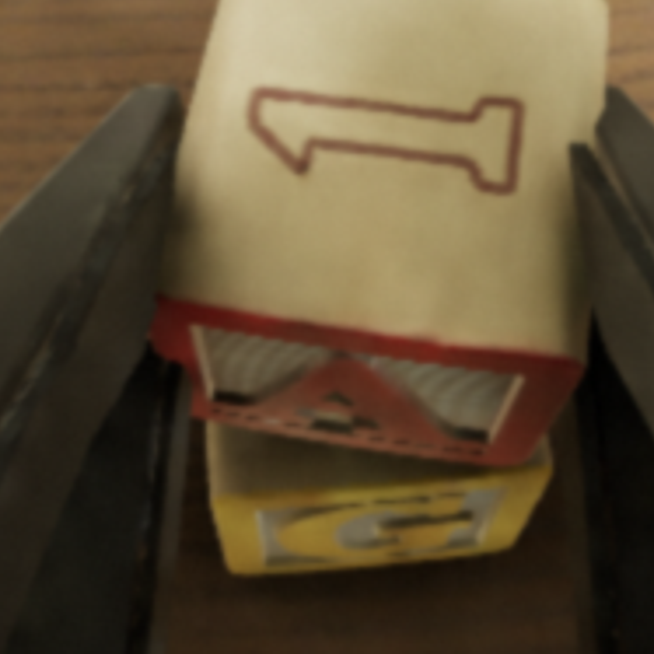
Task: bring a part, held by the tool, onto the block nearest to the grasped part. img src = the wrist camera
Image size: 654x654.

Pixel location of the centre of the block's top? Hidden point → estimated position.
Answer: (367, 333)
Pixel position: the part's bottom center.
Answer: (375, 289)
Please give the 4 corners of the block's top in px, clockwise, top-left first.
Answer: (201, 201), (496, 179), (553, 469), (215, 502)
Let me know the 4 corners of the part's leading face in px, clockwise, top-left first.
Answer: (251, 122), (548, 165), (517, 470), (179, 416)
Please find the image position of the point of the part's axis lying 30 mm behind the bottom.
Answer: (394, 131)
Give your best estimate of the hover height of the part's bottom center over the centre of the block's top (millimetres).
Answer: 4 mm
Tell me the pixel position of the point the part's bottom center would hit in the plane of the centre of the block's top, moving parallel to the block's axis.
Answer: (373, 307)
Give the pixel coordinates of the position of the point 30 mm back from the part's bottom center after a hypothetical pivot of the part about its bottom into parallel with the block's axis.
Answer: (393, 101)
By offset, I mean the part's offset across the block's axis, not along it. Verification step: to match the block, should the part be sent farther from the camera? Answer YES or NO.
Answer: NO
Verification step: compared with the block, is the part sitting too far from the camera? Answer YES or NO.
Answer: YES
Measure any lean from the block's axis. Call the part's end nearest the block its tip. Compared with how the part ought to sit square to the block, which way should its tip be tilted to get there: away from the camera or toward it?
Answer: Toward it
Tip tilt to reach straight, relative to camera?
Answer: 5° toward the camera.
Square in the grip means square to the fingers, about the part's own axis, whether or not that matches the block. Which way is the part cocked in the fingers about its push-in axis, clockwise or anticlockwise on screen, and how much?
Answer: clockwise, 9°
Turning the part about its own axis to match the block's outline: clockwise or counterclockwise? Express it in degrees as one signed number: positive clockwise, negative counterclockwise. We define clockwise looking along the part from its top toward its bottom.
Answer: -15
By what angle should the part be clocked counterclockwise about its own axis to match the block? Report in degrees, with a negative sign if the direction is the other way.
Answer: 15
